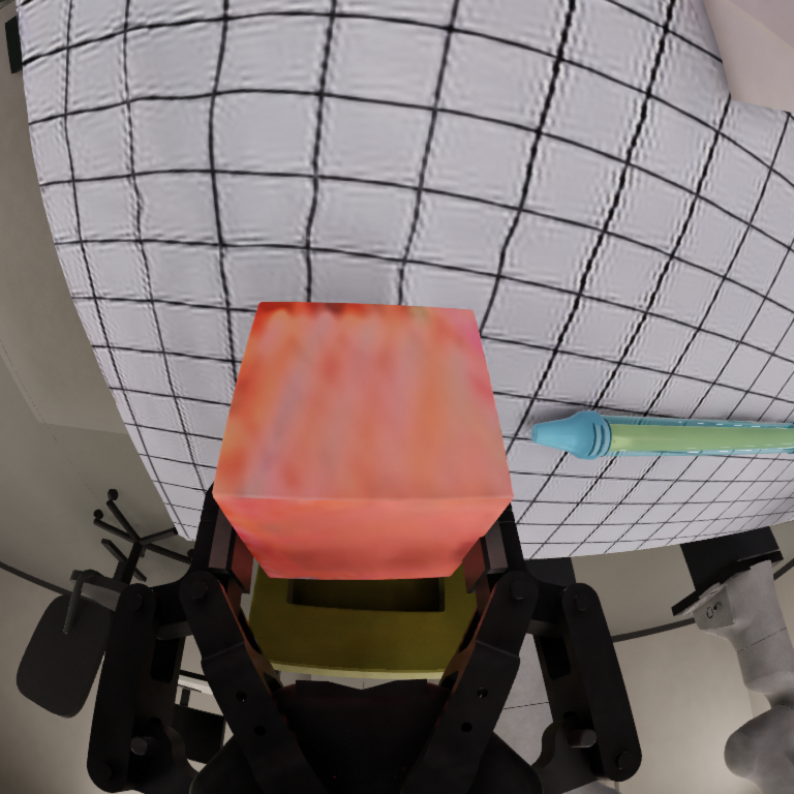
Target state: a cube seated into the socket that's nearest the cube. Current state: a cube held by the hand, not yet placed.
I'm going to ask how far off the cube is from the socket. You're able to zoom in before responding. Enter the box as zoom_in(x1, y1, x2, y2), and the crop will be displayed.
zoom_in(100, 260, 550, 710)
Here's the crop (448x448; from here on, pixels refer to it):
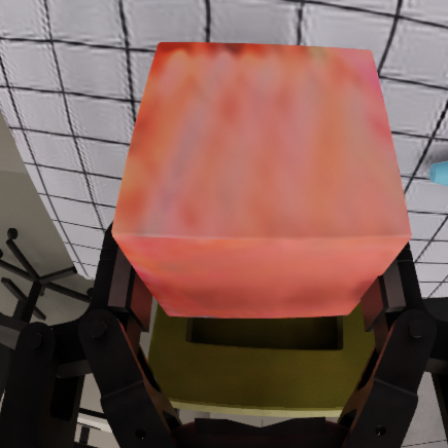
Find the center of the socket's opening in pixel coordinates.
(266, 279)
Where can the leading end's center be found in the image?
(255, 237)
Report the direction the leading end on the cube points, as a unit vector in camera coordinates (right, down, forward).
[-0.10, 0.65, 0.76]
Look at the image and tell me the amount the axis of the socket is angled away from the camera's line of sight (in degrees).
28°
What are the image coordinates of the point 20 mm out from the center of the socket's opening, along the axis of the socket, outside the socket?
(267, 258)
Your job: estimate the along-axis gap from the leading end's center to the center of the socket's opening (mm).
37.5 mm
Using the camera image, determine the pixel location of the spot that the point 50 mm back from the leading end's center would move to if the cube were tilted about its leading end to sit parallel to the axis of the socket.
(256, 150)
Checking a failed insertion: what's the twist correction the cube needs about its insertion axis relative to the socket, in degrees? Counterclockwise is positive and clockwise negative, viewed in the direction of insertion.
-4°
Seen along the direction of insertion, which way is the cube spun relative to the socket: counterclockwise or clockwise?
It's spun counterclockwise.
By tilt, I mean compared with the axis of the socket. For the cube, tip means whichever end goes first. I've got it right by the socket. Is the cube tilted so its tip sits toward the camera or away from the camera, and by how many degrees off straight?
Tip away from the camera, 7°
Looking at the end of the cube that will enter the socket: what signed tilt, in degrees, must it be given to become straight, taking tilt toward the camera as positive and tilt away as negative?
7°
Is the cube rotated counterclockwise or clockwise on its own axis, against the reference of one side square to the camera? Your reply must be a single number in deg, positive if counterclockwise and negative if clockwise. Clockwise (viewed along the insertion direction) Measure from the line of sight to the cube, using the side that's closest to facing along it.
2
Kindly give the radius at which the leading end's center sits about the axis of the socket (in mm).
5.3 mm
